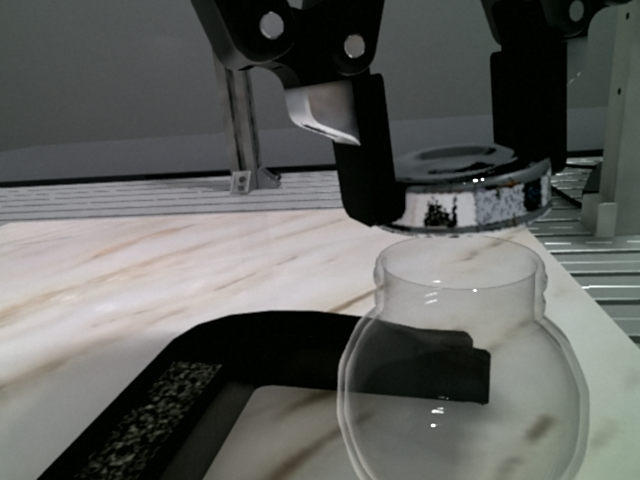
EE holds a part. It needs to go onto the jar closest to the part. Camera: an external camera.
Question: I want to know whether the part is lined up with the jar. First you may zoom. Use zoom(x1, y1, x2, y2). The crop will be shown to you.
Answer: zoom(350, 130, 640, 420)
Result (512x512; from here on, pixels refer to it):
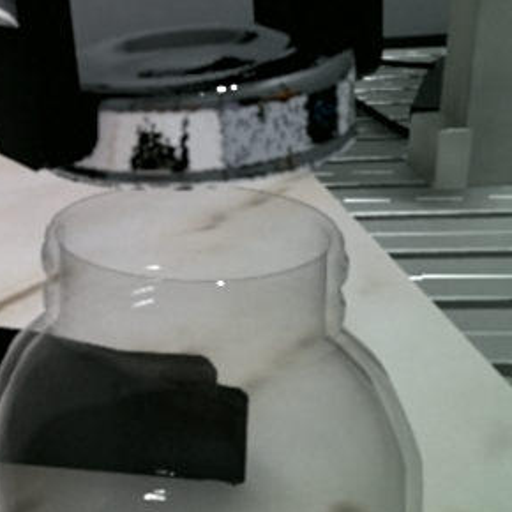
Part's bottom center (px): (185, 135)
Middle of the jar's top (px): (187, 226)
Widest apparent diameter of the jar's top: 300 px
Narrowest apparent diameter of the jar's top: 102 px
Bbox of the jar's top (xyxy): [43, 183, 344, 285]
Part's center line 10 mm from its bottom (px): (182, 78)
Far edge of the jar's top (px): (188, 182)
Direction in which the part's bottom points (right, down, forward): [0.15, 0.93, 0.33]
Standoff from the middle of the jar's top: 14 mm
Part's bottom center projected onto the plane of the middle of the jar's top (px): (184, 211)
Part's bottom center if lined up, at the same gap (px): (188, 147)
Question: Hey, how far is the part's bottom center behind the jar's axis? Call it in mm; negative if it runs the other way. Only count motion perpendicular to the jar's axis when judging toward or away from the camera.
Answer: 7
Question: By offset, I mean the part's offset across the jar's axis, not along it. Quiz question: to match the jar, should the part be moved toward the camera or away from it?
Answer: Toward it
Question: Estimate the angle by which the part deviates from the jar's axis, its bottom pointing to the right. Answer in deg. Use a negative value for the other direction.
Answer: 3
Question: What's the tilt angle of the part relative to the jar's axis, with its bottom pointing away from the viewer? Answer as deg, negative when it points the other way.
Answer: 3
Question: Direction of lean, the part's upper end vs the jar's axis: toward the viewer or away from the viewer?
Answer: Toward
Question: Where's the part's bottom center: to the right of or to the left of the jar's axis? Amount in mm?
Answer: 1 mm left
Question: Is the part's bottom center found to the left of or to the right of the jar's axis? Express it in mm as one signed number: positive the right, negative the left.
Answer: -1
